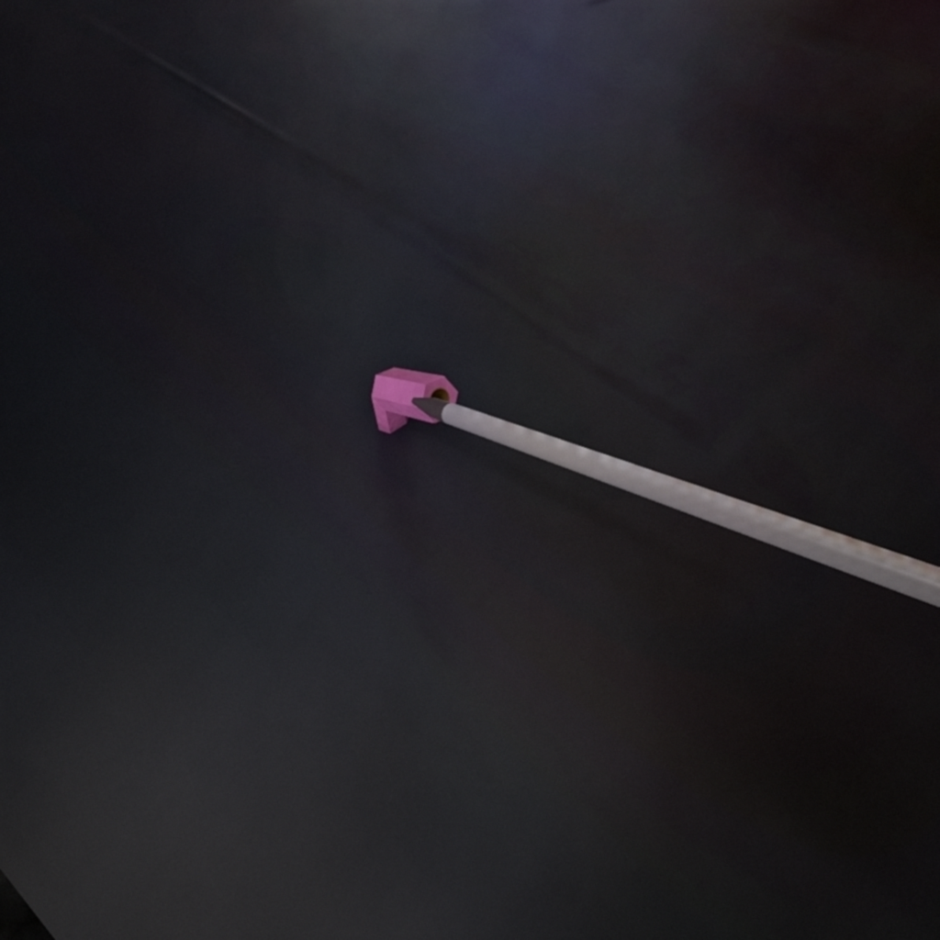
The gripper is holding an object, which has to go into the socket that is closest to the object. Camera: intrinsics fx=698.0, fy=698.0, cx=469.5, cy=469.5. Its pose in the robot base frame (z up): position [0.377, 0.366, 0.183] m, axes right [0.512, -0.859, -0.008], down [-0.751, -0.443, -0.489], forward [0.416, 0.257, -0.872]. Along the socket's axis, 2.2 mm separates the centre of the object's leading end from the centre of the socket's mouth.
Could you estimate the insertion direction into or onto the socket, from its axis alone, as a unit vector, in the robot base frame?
[0.16, 0.81, -0.56]
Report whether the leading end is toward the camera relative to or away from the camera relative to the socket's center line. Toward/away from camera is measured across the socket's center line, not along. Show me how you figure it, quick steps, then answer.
Leading end at (412, 400), socket at (439, 399)
Gap along the axis ≈ 2.2 mm
Pushed straight in, it lands at (407, 399)
Its miss has a component of 31.4 px toward the camera
Scale that way ≈ 3.45 px/mm
Offset = 31.4 / 3.45 = 9.1 mm
Answer: Toward
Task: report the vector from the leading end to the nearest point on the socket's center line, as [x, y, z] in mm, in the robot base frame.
[6.3, -4.6, -4.8]
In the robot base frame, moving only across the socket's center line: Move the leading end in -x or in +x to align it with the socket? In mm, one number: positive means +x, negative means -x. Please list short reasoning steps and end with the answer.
Move down in the image ≈ -1.4 mm, along [-0.81, -0.22, -0.55]
Move away from the camera ≈ 9.1 mm, along [0.57, -0.54, -0.62]
x: -1.4 × -0.81 + 9.1 × 0.57 = 6.3 mm
Answer: 6.3
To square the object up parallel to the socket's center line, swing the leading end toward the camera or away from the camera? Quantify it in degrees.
5 degrees away
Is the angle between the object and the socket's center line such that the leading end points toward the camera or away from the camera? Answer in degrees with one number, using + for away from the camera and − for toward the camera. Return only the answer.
-5
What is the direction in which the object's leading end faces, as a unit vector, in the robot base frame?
[0.17, 0.87, -0.47]
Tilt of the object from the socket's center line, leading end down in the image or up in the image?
Up
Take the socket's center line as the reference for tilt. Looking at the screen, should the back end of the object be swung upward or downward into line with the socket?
upward
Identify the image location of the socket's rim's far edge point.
(448, 401)
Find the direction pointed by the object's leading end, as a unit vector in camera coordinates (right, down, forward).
[-0.66, -0.28, 0.70]
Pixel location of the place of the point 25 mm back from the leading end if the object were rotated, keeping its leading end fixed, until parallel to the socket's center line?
(479, 415)
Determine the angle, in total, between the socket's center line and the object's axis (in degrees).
6
